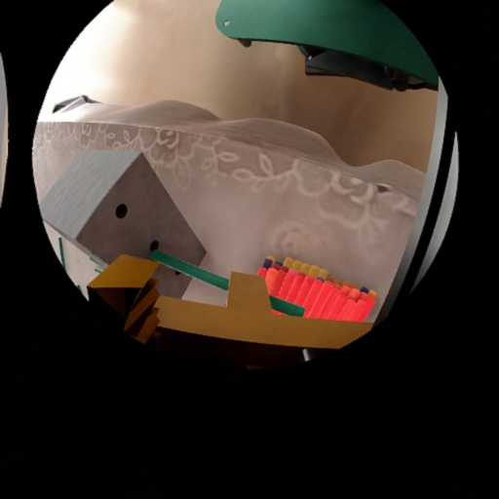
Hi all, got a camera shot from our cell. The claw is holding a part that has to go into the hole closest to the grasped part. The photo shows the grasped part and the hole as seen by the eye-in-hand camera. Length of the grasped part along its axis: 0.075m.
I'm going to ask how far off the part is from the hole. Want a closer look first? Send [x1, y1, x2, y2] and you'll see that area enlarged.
[110, 200, 210, 300]
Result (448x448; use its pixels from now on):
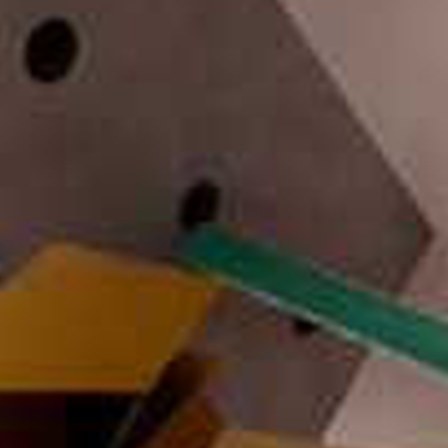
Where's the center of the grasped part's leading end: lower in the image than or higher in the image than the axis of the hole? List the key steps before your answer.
Leading end at (197, 242), hole at (199, 207)
Gap along the axis ≈ 2.4 mm
Pushed straight in, it lands at (182, 236)
Its miss has a component of 32.8 px down in the image
Scale that way ≈ 8.96 px/mm
Offset = 32.8 / 8.96 = 3.7 mm
So: lower
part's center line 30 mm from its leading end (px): (421, 338)
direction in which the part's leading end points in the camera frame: [-0.90, -0.30, 0.32]
